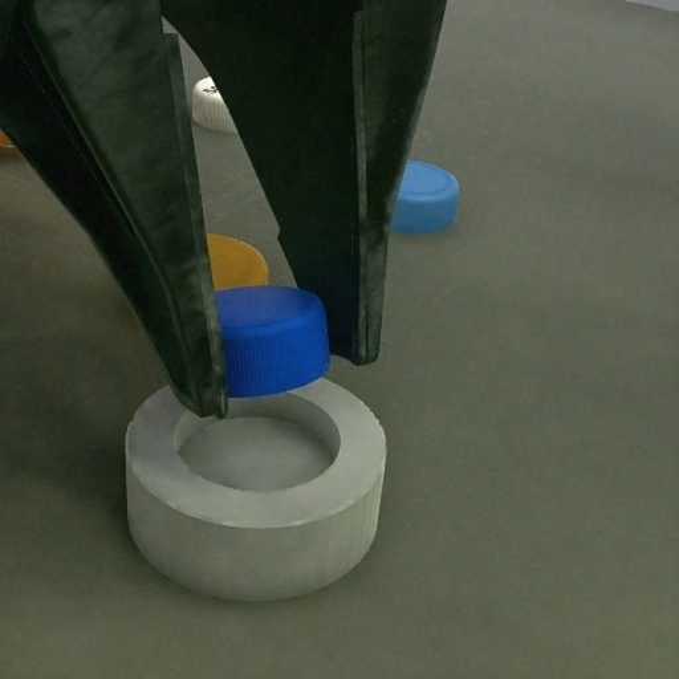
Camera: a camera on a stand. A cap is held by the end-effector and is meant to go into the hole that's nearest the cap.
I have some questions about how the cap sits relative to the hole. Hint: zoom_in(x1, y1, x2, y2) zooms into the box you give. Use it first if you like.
zoom_in(40, 300, 380, 640)
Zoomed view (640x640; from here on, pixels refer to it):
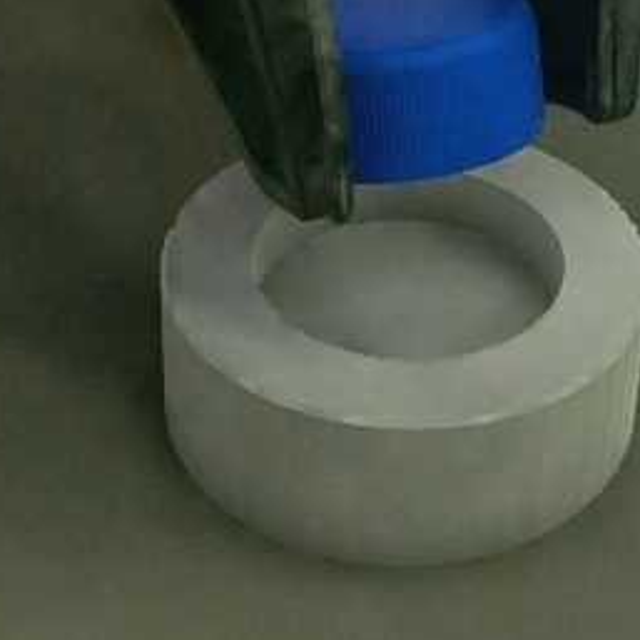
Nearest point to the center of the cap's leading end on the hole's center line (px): [415, 140]
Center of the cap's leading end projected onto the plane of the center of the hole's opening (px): [396, 244]
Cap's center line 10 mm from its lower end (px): [393, 40]
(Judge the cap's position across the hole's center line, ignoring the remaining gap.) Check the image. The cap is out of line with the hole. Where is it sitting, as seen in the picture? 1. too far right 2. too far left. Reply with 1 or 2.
2
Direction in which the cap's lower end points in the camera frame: [0.06, 0.94, 0.33]
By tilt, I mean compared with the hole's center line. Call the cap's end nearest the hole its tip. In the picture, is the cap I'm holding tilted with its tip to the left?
No
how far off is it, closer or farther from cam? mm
farther, 2.1 mm
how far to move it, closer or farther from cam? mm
closer, 2.1 mm
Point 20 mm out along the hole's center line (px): [416, 107]
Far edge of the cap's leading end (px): [409, 80]
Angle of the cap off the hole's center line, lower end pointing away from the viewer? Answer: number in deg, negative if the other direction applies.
-14
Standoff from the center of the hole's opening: 15.8 mm
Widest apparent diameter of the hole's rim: 313 px
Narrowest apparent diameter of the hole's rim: 193 px
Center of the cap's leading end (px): [402, 128]
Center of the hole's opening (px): [409, 256]
